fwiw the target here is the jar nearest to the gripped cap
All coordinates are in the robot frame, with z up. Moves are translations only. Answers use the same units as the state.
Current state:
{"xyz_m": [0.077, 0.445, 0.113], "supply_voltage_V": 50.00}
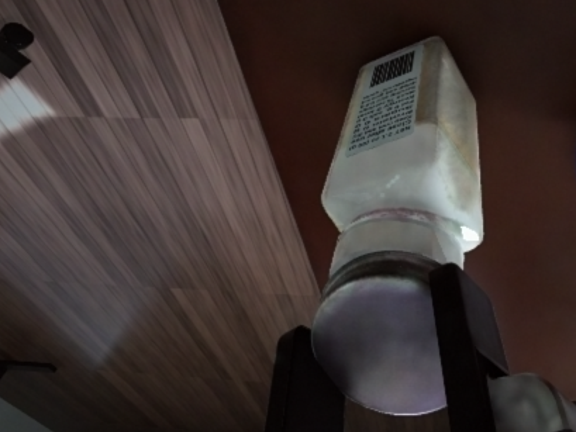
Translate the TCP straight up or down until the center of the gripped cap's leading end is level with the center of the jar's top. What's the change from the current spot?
[0.000, 0.000, -0.009]
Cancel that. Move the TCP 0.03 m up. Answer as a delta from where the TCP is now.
[0.000, 0.000, 0.030]
